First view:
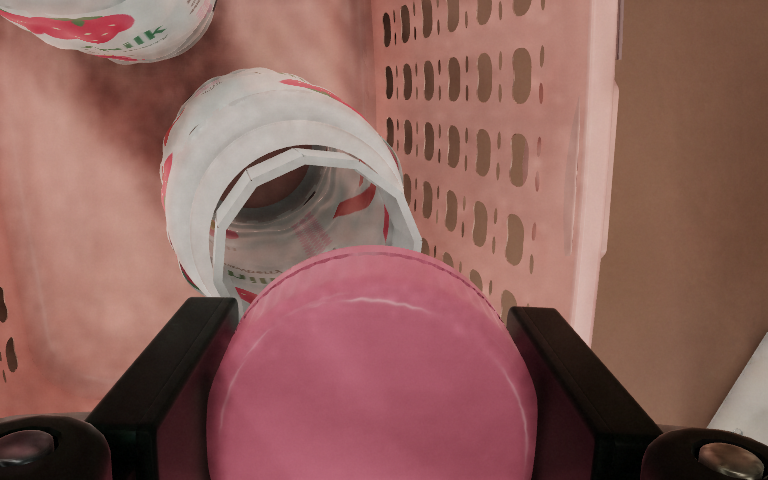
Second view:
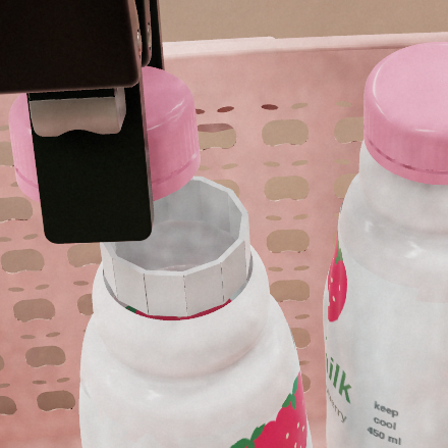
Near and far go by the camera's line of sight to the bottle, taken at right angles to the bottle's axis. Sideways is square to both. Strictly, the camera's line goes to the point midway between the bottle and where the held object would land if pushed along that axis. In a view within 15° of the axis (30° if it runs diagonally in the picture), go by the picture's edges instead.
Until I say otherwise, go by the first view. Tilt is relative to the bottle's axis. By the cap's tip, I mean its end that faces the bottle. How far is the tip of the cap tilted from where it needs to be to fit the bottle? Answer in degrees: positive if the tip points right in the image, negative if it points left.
+11°
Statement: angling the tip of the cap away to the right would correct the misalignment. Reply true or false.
false
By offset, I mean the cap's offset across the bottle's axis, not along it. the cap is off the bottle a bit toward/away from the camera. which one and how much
away, 12.8 mm
